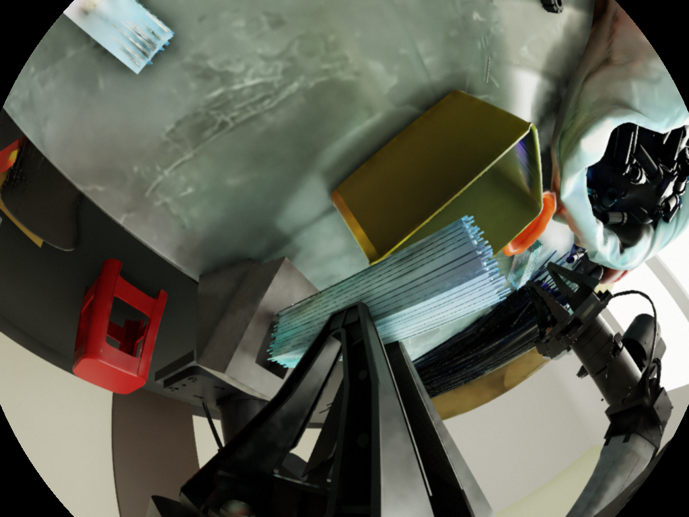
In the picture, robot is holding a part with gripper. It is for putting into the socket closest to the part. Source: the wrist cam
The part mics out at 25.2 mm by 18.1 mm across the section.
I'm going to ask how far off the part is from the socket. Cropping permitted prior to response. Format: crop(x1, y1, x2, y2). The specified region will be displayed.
crop(160, 180, 470, 490)
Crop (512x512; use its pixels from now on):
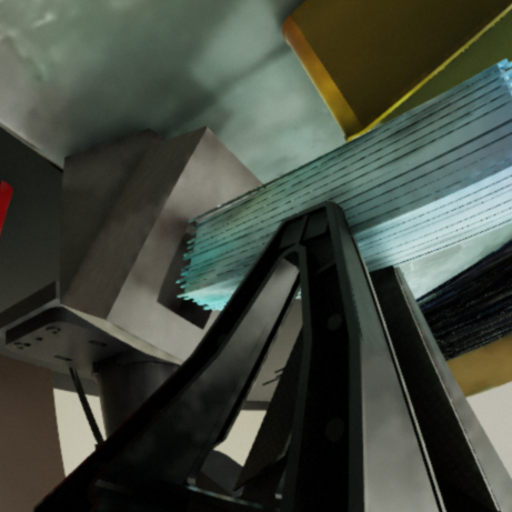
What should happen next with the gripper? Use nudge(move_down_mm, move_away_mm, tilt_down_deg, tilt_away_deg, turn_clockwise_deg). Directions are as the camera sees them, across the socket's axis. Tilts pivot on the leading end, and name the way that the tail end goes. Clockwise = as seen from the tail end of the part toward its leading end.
nudge(2.0, 0.8, 14, 1, 5)
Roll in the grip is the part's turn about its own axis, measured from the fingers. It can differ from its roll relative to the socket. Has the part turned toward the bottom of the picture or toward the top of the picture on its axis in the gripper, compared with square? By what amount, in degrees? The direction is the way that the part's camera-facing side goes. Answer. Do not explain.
down, 5 degrees
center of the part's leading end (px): (203,268)
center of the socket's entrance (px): (197,275)
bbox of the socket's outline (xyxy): [152, 218, 235, 330]
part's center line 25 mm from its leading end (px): (262,246)
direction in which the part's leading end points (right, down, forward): [-0.75, 0.44, 0.49]
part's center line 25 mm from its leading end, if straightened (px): (265,270)
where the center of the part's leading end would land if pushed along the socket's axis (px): (195,268)
